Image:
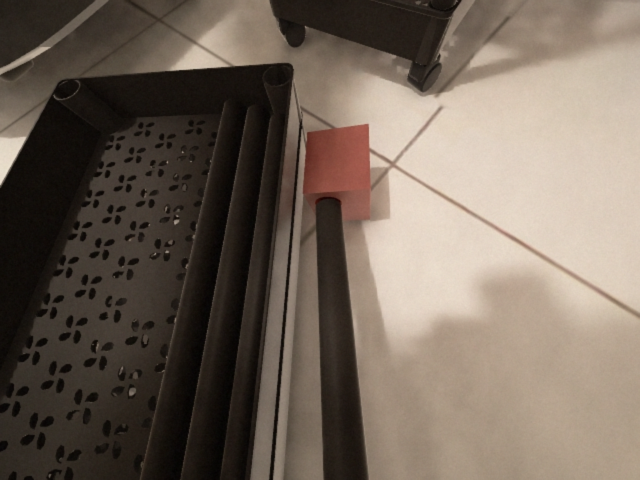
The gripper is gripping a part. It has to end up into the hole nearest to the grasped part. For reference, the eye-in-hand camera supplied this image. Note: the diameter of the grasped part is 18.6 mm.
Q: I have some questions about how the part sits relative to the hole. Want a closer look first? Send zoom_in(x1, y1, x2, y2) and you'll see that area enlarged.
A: zoom_in(260, 170, 400, 310)
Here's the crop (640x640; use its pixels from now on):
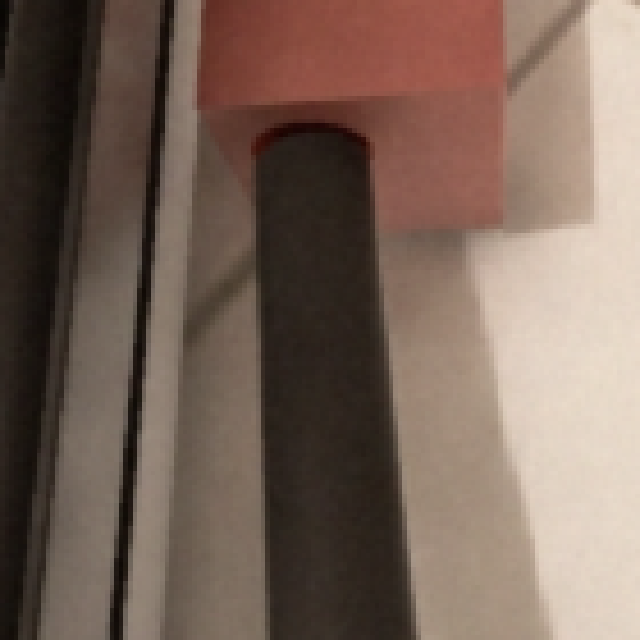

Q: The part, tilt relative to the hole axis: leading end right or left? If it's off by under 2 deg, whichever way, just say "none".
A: left

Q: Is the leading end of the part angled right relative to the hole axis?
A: no

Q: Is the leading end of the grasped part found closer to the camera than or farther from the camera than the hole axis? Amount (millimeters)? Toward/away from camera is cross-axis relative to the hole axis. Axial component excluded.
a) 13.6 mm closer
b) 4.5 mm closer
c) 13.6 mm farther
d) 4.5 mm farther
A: b

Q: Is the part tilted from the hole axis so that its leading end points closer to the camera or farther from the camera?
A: farther

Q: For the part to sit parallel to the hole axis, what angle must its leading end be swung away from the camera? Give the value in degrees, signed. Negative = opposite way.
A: -12

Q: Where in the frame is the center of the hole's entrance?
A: [312, 152]

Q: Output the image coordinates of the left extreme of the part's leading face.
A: [253, 171]

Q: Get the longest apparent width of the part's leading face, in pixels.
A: 119

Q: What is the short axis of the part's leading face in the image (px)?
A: 73

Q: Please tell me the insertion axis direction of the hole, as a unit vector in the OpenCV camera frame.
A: [0.04, -0.95, 0.30]

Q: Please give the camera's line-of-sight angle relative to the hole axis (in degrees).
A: 63

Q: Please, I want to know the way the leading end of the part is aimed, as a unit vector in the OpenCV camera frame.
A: [-0.03, -0.87, 0.49]

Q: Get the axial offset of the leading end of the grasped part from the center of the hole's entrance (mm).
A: 5.3

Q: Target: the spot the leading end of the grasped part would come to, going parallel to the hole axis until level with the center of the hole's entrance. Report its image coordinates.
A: [313, 139]

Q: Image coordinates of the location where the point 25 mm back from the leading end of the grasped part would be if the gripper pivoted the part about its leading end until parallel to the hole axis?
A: [306, 319]
